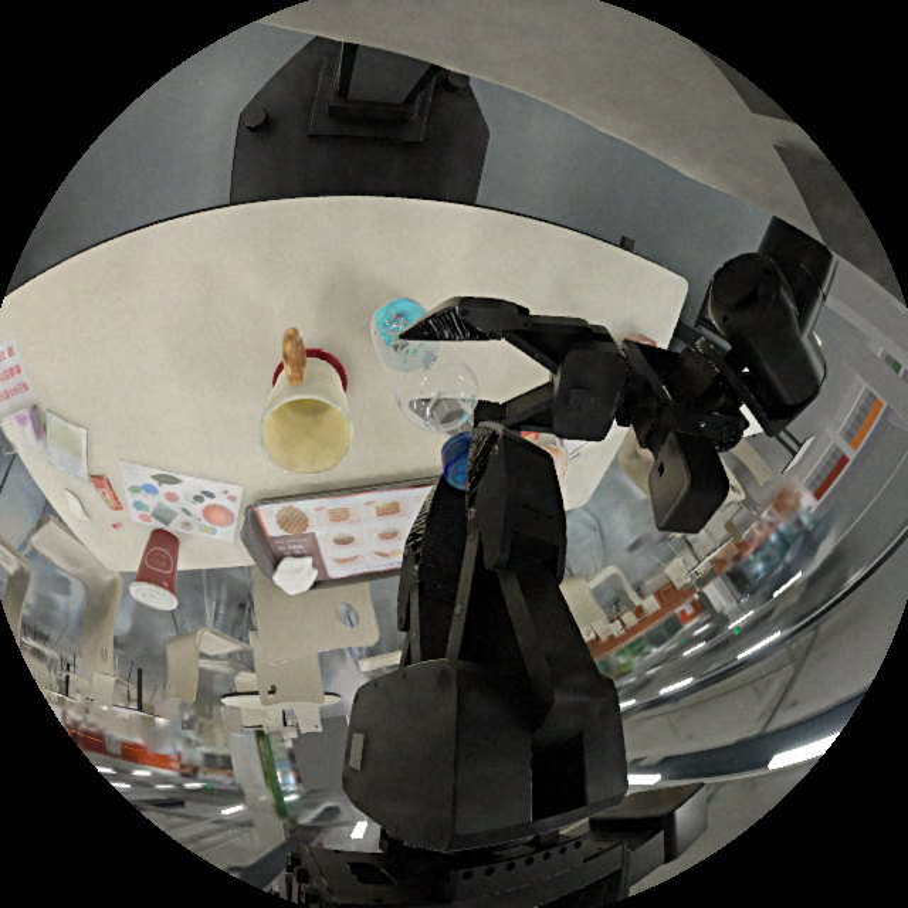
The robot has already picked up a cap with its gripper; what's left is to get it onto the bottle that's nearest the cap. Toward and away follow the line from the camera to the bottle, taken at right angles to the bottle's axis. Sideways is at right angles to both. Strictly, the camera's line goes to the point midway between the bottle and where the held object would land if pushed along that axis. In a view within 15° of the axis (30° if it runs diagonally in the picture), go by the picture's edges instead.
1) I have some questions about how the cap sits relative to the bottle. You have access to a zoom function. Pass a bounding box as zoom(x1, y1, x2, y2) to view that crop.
zoom(370, 350, 520, 500)
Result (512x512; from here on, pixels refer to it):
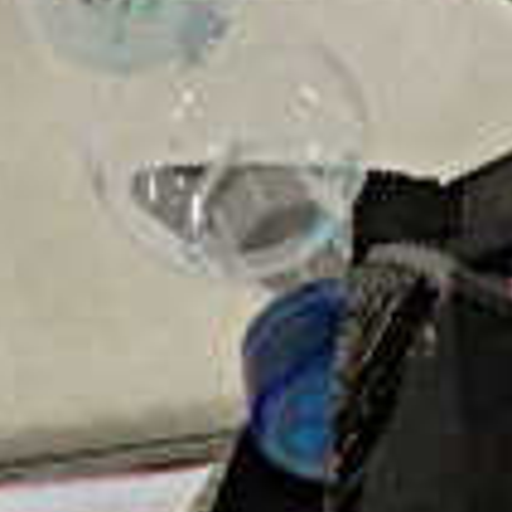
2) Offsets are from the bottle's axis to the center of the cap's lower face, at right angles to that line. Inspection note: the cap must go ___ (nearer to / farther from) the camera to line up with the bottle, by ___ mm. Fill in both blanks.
Farther from, 3.3 mm
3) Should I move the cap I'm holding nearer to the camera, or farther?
I should move it farther.
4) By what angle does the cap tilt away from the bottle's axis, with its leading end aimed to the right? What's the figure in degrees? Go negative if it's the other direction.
12
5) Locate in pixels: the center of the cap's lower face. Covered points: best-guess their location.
(333, 347)
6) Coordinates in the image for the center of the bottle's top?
(293, 253)
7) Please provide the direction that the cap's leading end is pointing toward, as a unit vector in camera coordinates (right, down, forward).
[-0.11, -0.70, 0.71]
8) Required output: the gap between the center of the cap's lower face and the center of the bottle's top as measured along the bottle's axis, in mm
29.1 mm
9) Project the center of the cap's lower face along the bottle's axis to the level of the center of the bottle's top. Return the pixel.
(276, 247)
